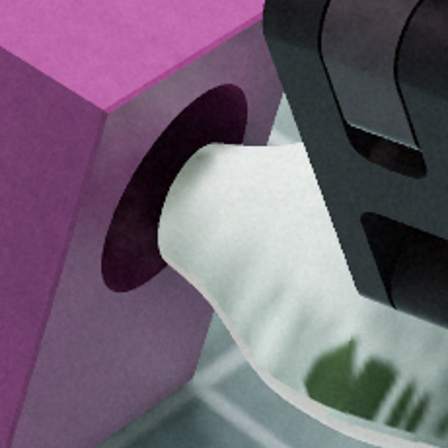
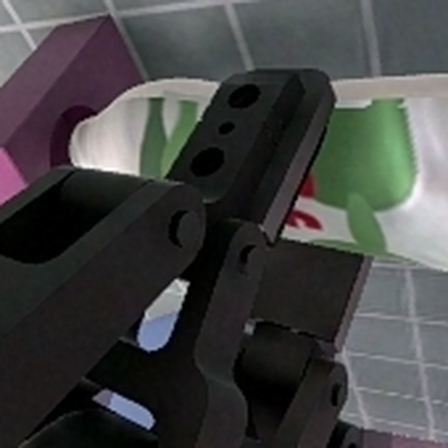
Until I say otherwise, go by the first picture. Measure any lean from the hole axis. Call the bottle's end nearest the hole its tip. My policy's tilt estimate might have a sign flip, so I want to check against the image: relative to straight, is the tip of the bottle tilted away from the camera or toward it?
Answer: The tip is tilted away from the camera.
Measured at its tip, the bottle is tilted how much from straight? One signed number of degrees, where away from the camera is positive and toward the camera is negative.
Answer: +6°
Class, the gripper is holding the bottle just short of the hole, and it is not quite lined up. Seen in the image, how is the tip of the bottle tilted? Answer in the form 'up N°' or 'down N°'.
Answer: down 8°
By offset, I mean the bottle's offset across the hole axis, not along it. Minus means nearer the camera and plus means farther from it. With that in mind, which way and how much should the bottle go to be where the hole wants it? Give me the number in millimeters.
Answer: -2.9 mm
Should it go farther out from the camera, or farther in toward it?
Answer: Farther in toward the camera, 2.9 mm.
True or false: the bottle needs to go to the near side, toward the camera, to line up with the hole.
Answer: True
